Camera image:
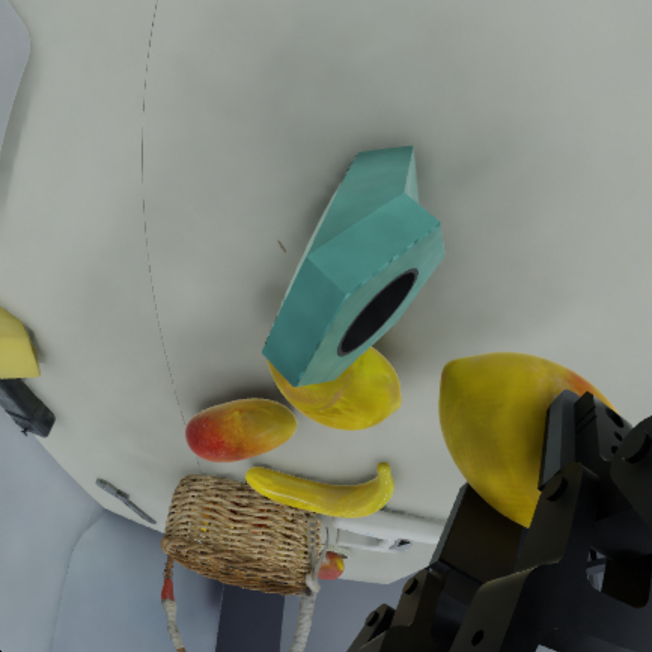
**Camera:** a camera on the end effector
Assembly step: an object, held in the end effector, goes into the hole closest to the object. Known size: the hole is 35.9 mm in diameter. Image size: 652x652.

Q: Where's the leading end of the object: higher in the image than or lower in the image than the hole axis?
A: Higher

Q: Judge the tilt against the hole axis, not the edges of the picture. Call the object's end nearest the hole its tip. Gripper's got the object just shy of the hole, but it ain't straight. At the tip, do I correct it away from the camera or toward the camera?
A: Toward

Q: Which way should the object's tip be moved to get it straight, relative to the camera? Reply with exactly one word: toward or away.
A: toward
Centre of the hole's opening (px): (378, 313)
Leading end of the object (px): (445, 364)
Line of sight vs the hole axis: 77 deg
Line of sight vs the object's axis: 81 deg
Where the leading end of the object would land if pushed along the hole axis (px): (383, 308)
